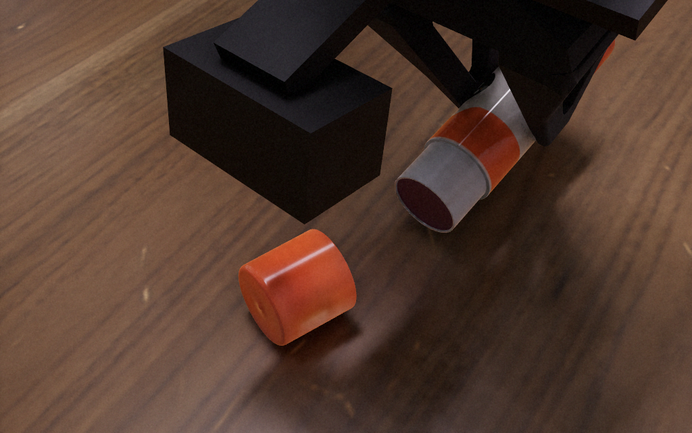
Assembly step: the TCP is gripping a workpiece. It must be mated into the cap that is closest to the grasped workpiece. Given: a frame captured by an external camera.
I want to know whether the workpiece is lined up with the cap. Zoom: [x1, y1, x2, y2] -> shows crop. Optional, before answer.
[230, 0, 600, 370]
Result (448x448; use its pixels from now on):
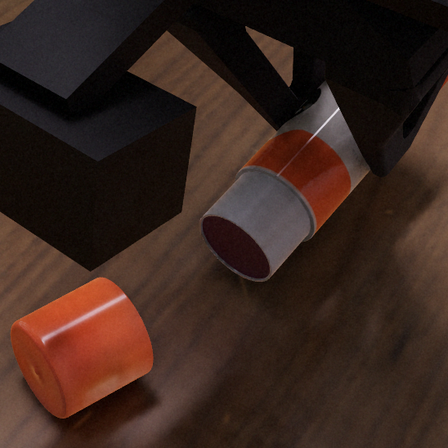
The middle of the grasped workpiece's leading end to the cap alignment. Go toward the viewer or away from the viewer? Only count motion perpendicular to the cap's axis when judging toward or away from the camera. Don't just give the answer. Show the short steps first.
Leading end at x=234, y=248, cap at x=121, y=325
Gap along the axis ≈ 37.1 mm
Pushed straight in, it lands at x=120, y=309
Its miss has a component of 6.8 px toward the viewer
Scale that way ≈ 1.49 px/mm
Offset = 6.8 / 1.49 = 4.6 mm
Final answer: away
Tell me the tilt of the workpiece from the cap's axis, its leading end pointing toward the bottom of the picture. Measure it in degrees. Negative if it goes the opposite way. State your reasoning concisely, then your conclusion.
Leading end at x=234, y=248
50 mm back along its center line: x=340, y=132
If it were straight, that would be at x=366, y=178
The difference has a component of 52.5 px toward the top of the picture
At about 3.48 px/mm, that's 52.5 / 3.48 = 15.1 mm
Its tail end leans asin(15.1 / 50) = 18° that way, so its leading end points toward the bottom of the picture
Final answer: 18
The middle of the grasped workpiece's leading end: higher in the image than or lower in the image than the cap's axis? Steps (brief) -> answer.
Leading end at x=234, y=248, cap at x=121, y=325
Gap along the axis ≈ 37.1 mm
Pushed straight in, it lands at x=120, y=309
Its miss has a component of 14.7 px toward the top of the picture
Scale that way ≈ 3.98 px/mm
Offset = 14.7 / 3.98 = 3.7 mm
Final answer: higher
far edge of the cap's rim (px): x=105, y=333
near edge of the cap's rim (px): x=139, y=316
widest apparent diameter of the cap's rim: 100 px
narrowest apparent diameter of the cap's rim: 37 px
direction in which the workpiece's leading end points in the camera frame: [-0.65, 0.67, -0.36]
